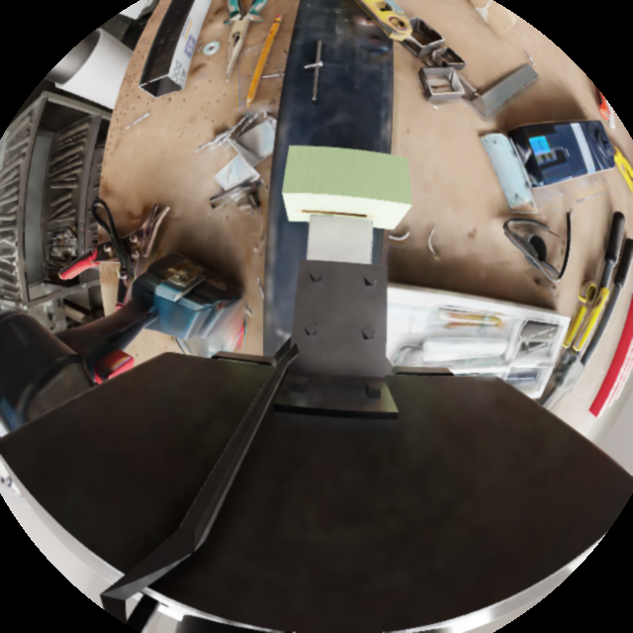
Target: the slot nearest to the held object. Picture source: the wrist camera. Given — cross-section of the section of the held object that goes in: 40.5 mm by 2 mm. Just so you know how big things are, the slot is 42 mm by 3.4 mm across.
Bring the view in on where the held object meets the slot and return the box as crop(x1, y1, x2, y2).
crop(290, 170, 440, 320)
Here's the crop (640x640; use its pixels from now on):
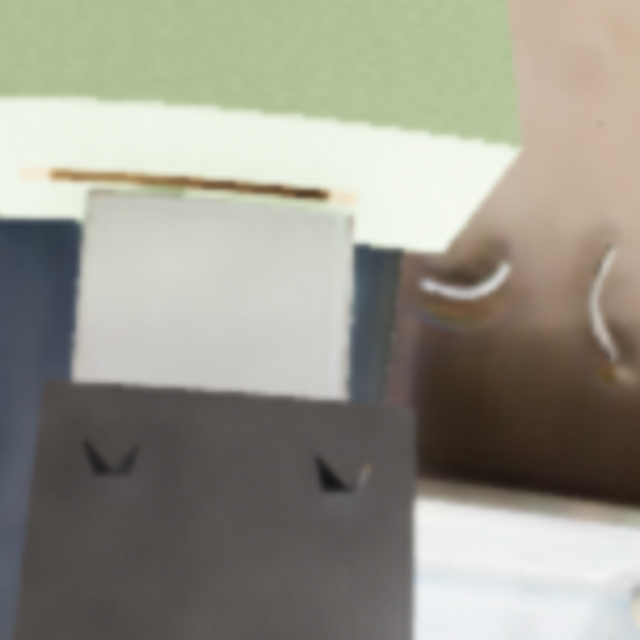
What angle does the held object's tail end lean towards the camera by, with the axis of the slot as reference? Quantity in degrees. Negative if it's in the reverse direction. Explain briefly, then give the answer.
Leading end at (220, 195)
20 mm back along its center line: (214, 324)
If it were straight, that would be at (215, 318)
The difference has a component of 7.9 px farther from the camera
At about 2.31 px/mm, that's 7.9 / 2.31 = 3.4 mm
Its tail end leans asin(3.4 / 20) = 10° that way, so its leading end points closer to the camera
=> -10
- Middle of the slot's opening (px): (190, 182)
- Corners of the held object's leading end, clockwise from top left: (86, 187), (354, 205), (352, 208), (87, 191)
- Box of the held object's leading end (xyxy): [86, 187, 354, 208]
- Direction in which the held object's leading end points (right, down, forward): [0.06, -0.99, -0.11]
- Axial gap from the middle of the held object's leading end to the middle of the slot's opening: 1.1 mm
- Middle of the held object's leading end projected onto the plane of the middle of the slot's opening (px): (221, 189)
